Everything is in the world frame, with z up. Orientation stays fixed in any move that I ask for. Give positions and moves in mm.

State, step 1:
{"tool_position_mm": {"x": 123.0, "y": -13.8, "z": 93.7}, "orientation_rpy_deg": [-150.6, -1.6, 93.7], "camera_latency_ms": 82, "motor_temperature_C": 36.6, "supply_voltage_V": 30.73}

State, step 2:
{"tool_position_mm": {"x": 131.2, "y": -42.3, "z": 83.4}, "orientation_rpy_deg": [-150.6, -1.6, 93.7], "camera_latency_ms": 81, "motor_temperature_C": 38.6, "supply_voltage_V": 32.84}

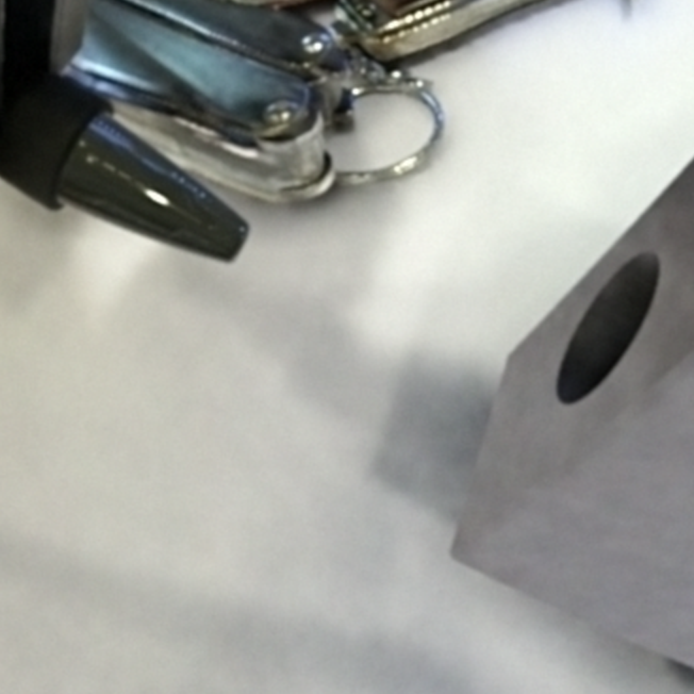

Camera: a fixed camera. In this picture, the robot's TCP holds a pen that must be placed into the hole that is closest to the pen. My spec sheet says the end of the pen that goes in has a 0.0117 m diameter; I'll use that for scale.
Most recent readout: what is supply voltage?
32.84 V
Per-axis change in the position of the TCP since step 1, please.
{"x": 8.2, "y": -28.5, "z": -10.3}
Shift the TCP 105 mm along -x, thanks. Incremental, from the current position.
{"x": -105.0, "y": 0.0, "z": 0.0}
